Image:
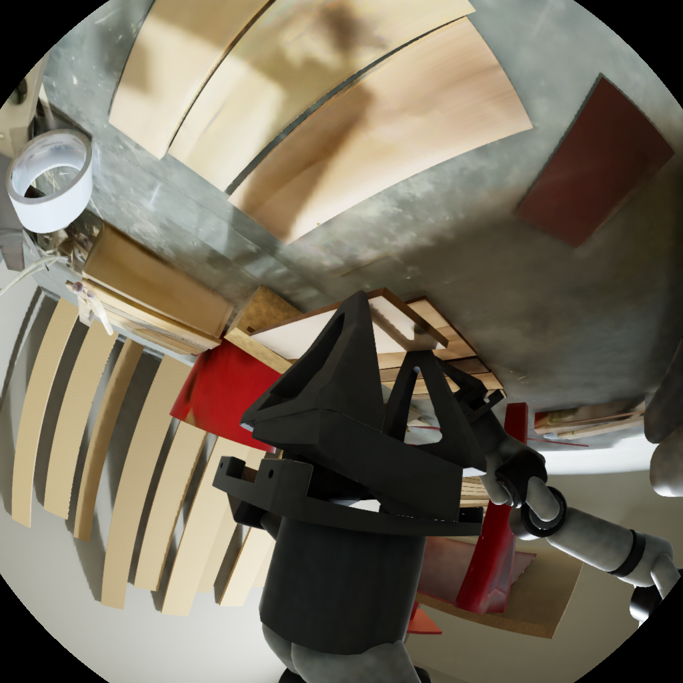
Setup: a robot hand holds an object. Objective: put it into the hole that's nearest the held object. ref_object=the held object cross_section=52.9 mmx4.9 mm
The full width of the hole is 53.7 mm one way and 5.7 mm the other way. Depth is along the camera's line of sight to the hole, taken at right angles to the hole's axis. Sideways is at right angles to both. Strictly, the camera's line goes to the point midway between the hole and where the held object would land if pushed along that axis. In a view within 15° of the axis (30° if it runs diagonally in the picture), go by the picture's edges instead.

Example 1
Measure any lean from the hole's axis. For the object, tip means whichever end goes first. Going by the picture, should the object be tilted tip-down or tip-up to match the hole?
tip-down

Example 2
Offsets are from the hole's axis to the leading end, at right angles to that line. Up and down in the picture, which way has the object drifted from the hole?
Down

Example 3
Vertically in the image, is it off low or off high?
Low

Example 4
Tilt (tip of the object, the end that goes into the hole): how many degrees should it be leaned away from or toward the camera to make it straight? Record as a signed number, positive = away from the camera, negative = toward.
-7°

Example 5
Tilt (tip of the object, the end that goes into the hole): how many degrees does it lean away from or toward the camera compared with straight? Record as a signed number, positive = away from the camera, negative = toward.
7°
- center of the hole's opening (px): [266, 340]
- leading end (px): [269, 346]
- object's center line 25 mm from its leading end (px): [276, 345]
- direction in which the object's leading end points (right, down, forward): [-0.54, 0.07, 0.84]
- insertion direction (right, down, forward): [-0.61, 0.18, 0.77]

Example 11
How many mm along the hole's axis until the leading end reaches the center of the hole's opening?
Can't tell exactly at this size: roughly 0 to 30 mm. A closer look would settle it.
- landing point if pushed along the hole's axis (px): [269, 346]
